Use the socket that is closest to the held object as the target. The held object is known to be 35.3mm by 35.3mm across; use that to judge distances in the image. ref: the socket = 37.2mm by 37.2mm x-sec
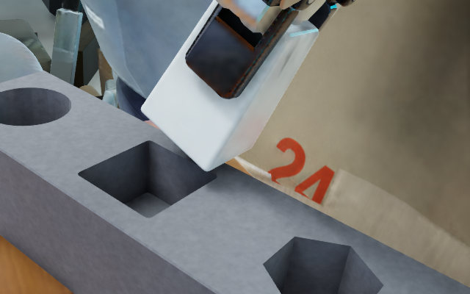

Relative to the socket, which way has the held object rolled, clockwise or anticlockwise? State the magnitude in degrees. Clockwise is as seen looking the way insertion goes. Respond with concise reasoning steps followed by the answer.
Across its lower end, its midline runs from (166, 101) to (230, 160)
Matched to the socket, that would run from (168, 100) to (228, 161)
So it's rolled about 5° anticlockwise
=> anticlockwise, 5 degrees
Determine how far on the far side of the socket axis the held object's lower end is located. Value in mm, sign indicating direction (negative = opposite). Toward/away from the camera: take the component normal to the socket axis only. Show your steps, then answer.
Lower end at (197, 130), socket at (148, 175)
Gap along the axis ≈ 12.0 mm
Pushed straight in, it lands at (195, 156)
Its miss has a component of 20.8 px further from the camera
Scale that way ≈ 1.4 px/mm
Offset = 20.8 / 1.4 = 14.9 mm
=> 14.9
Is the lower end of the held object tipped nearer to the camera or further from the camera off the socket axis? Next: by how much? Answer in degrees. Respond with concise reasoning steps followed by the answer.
Lower end at (197, 130)
10 mm back along its center line: (209, 111)
If it were straight, that would be at (199, 107)
The difference has a component of 1.2 px nearer to the camera
At about 1.19 px/mm, that's 1.2 / 1.19 = 1.0 mm
Its top leans asin(1.0 / 10) = 6° that way, so its lower end points further from the camera
=> further, 6 degrees
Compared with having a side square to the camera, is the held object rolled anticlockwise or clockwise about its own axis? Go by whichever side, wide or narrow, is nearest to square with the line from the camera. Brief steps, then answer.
Across its lower end, its midline runs from (166, 101) to (230, 160)
Square to the camera, that would run from (158, 106) to (236, 154)
So it's rolled about 20° clockwise
=> clockwise
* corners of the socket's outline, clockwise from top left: (75, 173), (149, 139), (219, 176), (148, 219)
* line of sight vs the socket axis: 56 degrees
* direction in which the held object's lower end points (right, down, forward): [-0.49, 0.71, 0.50]
